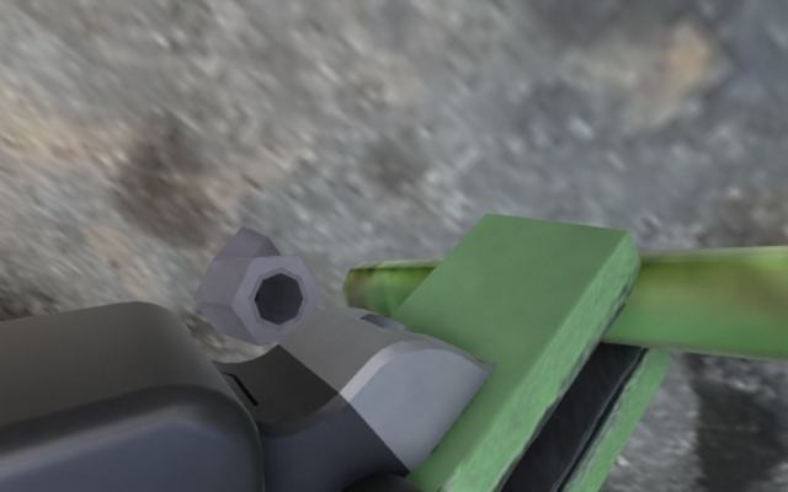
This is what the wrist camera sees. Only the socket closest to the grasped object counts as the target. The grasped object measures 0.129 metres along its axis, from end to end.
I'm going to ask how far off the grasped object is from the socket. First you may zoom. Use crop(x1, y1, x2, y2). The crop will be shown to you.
crop(200, 180, 460, 440)
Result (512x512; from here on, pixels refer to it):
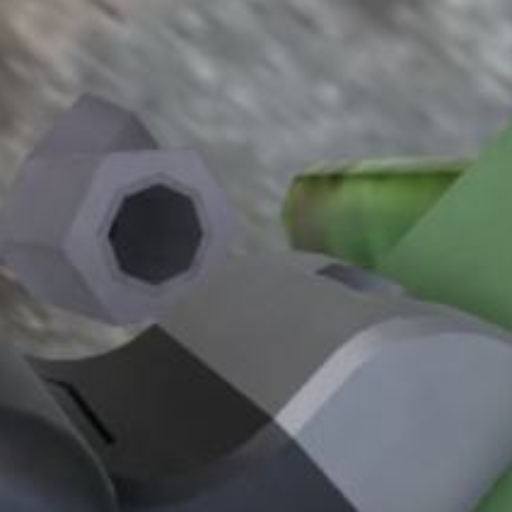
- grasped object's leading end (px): (316, 215)
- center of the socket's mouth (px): (157, 234)
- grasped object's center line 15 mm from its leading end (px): (405, 218)
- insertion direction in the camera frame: [-0.64, 0.05, 0.77]
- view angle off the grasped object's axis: 39.5°
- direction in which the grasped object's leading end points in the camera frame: [-0.69, 0.05, 0.72]
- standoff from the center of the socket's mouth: 35 mm
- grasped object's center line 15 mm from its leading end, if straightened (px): (398, 219)
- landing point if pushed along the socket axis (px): (182, 208)
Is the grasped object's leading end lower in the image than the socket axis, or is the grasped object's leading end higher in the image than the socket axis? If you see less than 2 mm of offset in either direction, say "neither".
higher
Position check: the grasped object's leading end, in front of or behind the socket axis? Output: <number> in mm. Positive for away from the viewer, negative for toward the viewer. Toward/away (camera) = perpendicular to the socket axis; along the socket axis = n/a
4
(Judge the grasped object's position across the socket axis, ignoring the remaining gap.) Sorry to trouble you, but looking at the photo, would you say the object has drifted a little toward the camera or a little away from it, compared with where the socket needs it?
away
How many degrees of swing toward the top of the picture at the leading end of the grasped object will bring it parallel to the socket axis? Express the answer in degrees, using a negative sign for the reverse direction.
0.7
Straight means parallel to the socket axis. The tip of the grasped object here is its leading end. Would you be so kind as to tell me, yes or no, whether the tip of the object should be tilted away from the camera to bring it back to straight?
Yes
